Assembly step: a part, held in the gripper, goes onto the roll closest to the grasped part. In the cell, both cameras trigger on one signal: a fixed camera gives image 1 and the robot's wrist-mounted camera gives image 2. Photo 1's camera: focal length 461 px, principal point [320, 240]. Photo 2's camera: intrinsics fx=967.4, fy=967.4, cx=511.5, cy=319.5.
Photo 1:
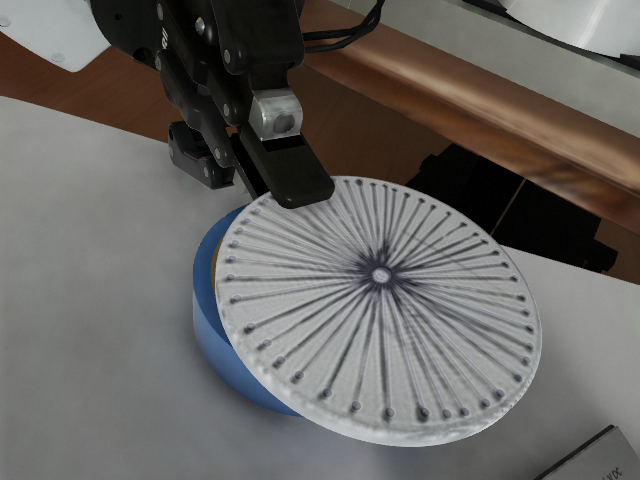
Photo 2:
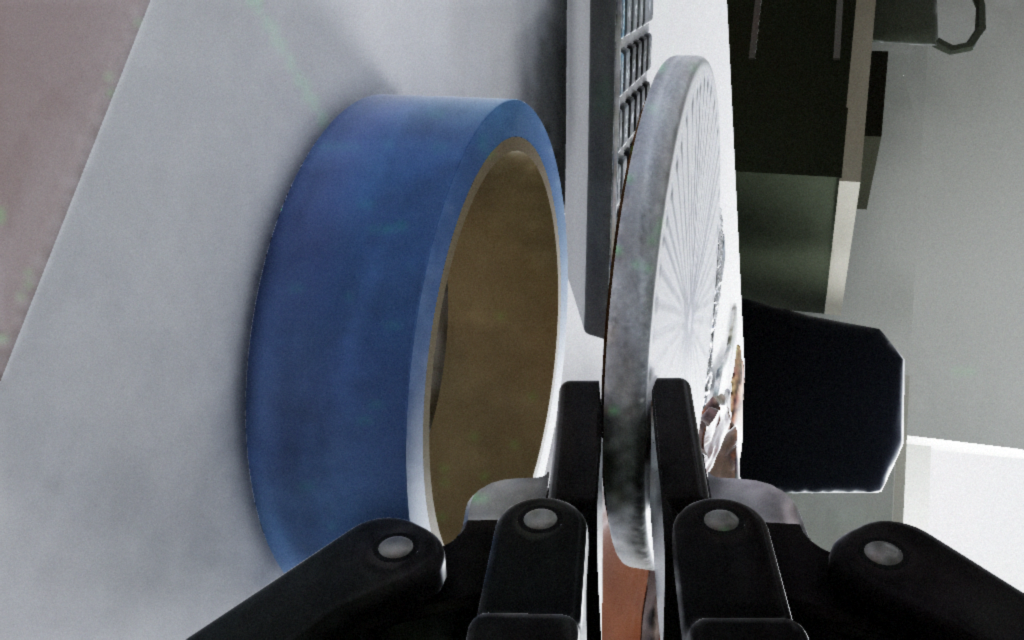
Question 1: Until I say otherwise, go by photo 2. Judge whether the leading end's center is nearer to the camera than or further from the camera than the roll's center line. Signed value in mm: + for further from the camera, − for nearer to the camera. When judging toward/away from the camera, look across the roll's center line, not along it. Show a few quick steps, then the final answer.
Photo 2: leading end at [652, 312], roll at [505, 360]
Photo 1: leading end at [376, 289], roll at [318, 271]
Let g be the gap along the axis, d the offset away from photo 2's camera, and s the offset downward in photo 2
s ≈ -12.5 mm
In photo 2 it looks 29.1 mm out along the axis: 0.96 g + 0.29 d + 0.01 s = 29.1
In photo 1 it looks -0.6 mm out along the axis: 0.68 g - 0.7 d - 0.22 s = -0.6
Solving: g = 22.4 mm, d = 26.6 mm
=> 26.6

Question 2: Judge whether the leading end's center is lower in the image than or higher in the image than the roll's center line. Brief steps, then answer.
Leading end at [652, 312], roll at [505, 360]
Gap along the axis ≈ 22.6 mm
Pushed straight on, it lands at [547, 302]
Its miss has a component of 62.1 px toward the top of the picture
Scale that way ≈ 4.98 px/mm
Offset = 62.1 / 4.98 = 12.5 mm
=> Higher

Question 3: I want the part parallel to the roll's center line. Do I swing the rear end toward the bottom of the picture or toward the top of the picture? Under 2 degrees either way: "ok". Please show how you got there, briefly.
Leading end at [652, 312]
10 mm back along its center line: [700, 316]
If it were straight, that would be at [700, 317]
The difference has a component of 0.3 px toward the top of the picture
At about 4.89 px/mm, that's 0.3 / 4.89 = 0.1 mm
Its rear end leans asin(0.1 / 10) = 1° that way, so its leading end points toward the bottom of the picture
=> ok
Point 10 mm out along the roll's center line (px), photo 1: [323, 254]
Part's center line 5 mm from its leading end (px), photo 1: [380, 279]
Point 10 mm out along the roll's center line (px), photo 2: [557, 366]
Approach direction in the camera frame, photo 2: [-0.95, -0.10, 0.28]
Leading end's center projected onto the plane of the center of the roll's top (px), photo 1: [359, 328]

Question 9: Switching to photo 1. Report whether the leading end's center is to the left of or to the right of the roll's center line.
Right

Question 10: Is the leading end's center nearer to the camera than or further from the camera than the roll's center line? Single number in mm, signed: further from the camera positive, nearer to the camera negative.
-19.9

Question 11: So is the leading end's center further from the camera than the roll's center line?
No
